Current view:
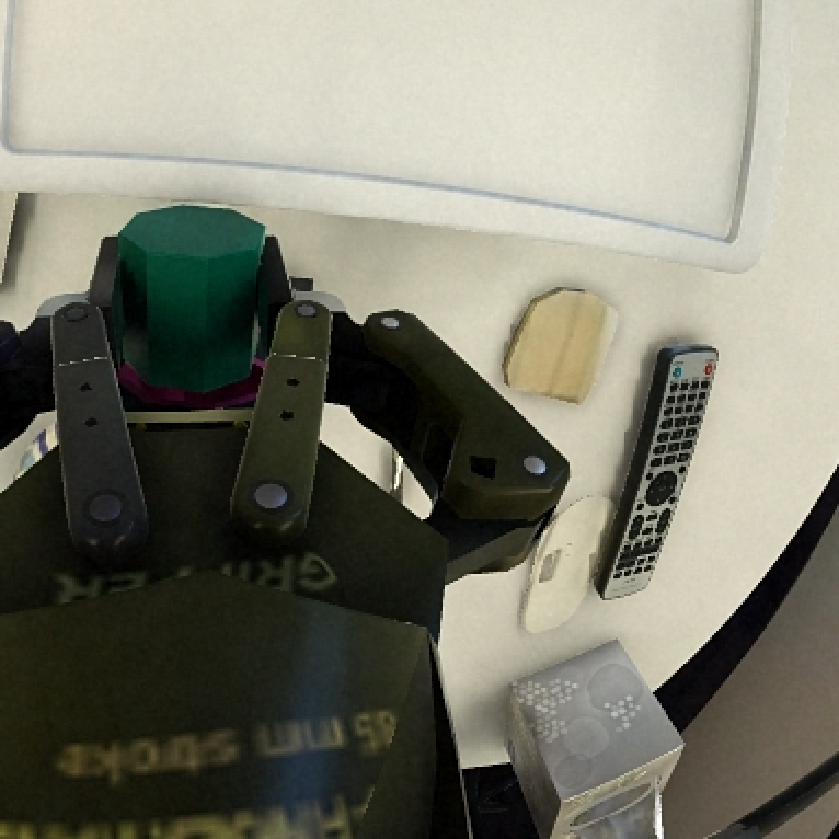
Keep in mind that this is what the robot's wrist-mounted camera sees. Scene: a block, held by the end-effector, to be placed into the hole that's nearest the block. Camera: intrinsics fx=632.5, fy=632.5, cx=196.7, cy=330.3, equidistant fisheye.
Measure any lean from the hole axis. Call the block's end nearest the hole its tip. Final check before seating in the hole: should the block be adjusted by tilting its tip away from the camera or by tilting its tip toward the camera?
It should be adjusted by tilting its tip 12° toward the camera.
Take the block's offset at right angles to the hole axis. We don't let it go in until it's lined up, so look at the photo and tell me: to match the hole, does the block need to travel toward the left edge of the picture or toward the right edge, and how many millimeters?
Toward the right edge, 2.0 mm
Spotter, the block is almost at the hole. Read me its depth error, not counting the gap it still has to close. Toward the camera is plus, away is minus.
+3.9 mm
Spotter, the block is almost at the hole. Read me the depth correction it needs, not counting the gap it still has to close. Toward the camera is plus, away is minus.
-3.9 mm
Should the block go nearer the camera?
No
